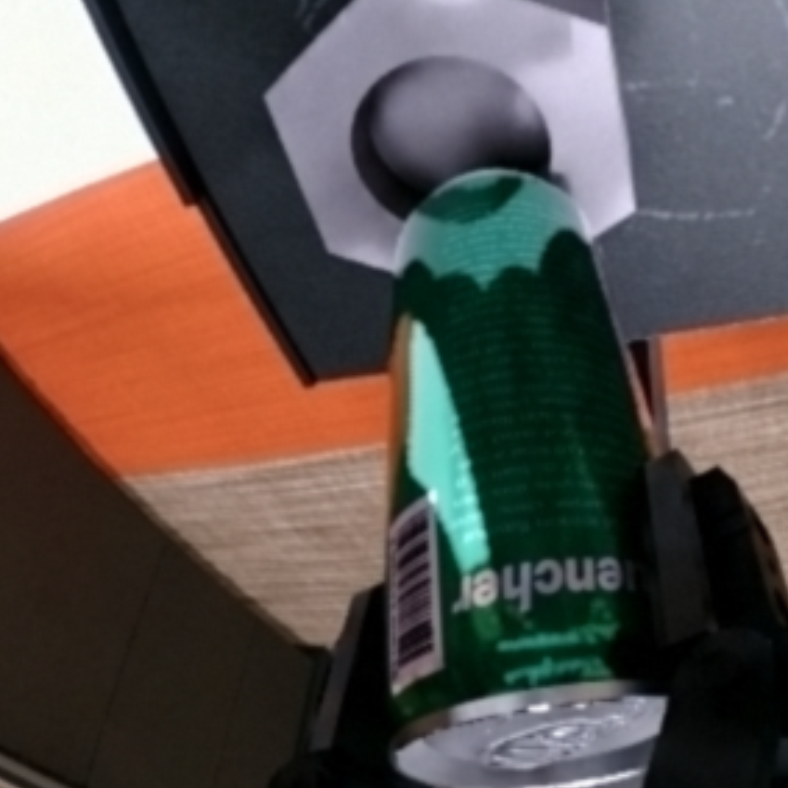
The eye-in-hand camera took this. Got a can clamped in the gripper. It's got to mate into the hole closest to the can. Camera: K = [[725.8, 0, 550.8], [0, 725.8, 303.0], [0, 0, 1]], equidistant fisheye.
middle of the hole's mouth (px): (449, 151)
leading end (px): (494, 243)
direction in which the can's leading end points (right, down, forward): [-0.13, -0.64, 0.76]
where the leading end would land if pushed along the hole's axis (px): (497, 225)
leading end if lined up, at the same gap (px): (443, 167)
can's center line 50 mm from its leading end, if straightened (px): (469, 377)
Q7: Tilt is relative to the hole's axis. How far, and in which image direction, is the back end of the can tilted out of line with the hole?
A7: 9.7° to the right
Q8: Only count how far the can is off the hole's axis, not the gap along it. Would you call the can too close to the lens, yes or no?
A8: No
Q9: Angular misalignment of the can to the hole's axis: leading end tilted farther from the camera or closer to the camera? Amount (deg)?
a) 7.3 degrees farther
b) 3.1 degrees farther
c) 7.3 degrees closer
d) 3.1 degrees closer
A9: b
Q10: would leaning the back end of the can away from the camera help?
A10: yes
